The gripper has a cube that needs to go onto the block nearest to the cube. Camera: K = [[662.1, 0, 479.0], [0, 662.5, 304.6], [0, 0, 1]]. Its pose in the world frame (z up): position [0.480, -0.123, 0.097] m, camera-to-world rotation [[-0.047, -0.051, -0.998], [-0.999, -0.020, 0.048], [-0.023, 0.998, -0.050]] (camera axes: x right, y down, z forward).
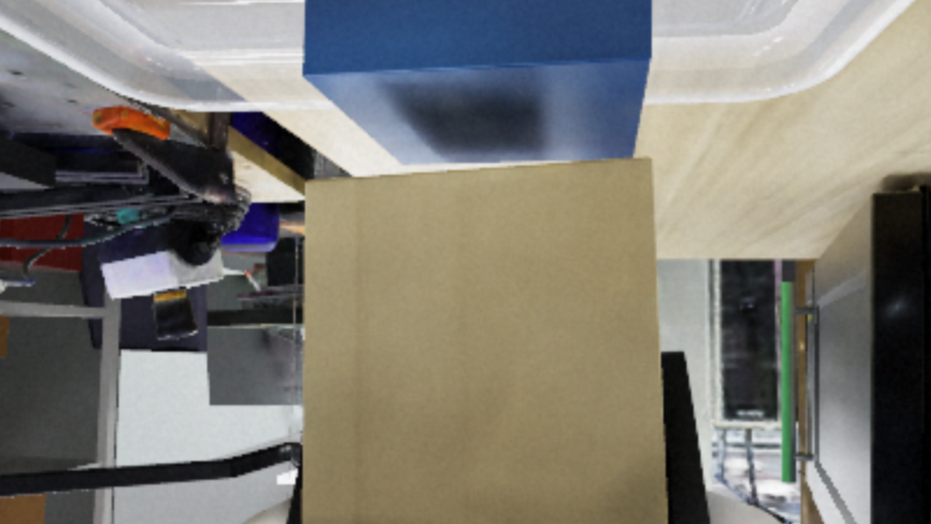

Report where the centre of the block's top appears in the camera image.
[495, 125]

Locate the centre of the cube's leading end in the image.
[497, 209]

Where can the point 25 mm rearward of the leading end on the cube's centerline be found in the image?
[500, 348]

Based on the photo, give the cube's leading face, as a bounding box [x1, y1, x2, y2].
[303, 154, 652, 242]

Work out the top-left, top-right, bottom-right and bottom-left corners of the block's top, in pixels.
[298, 76], [653, 57], [634, 160], [401, 166]

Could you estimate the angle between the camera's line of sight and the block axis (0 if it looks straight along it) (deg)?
71.9°

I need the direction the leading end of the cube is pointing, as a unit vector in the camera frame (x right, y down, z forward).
[-0.02, -1.00, 0.10]

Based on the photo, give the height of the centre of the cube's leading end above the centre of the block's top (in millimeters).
16 mm

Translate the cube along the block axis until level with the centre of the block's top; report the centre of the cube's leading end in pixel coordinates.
[499, 123]

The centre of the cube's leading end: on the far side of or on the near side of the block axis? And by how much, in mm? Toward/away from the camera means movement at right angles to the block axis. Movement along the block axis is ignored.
Near side, 1 mm

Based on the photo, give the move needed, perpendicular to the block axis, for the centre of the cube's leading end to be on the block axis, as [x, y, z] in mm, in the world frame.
[-1.4, 0.7, 0.0]

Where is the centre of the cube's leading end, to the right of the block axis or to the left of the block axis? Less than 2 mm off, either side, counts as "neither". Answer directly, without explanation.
neither

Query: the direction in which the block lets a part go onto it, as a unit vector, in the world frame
[0.00, 0.00, -1.00]

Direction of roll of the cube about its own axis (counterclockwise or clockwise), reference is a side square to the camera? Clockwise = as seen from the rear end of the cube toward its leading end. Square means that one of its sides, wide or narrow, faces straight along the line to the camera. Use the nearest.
Counterclockwise

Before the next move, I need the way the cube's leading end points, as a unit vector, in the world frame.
[-0.04, 0.04, -1.00]

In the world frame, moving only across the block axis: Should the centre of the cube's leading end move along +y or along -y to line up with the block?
+y

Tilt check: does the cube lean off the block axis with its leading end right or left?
Left

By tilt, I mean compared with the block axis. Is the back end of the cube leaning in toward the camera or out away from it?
toward

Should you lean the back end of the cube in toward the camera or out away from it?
away
